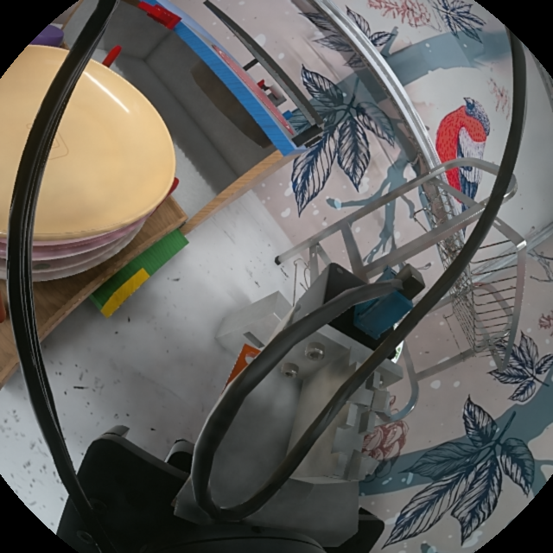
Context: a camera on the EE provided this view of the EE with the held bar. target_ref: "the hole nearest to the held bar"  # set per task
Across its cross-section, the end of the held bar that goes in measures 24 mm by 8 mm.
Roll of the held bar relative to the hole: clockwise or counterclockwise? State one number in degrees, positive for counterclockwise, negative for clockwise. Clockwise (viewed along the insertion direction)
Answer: 31

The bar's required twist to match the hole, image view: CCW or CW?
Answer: CW

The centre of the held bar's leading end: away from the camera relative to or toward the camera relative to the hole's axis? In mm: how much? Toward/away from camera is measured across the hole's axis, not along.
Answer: away, 1 mm

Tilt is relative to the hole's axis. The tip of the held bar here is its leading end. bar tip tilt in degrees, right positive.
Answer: 7

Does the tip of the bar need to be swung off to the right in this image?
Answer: No.

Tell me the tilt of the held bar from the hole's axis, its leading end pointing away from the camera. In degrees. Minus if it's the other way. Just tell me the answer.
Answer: 2

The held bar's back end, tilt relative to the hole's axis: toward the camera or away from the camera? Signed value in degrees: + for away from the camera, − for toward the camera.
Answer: -2

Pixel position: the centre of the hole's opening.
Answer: [254, 340]

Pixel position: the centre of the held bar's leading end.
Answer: [255, 350]

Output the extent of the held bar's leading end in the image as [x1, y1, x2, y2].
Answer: [242, 342, 267, 357]

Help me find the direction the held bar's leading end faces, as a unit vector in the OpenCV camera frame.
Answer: [0.24, -0.51, 0.83]

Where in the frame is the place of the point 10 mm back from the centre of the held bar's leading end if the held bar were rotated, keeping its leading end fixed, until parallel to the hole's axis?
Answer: [253, 359]

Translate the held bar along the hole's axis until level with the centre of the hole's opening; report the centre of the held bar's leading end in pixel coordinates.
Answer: [257, 341]
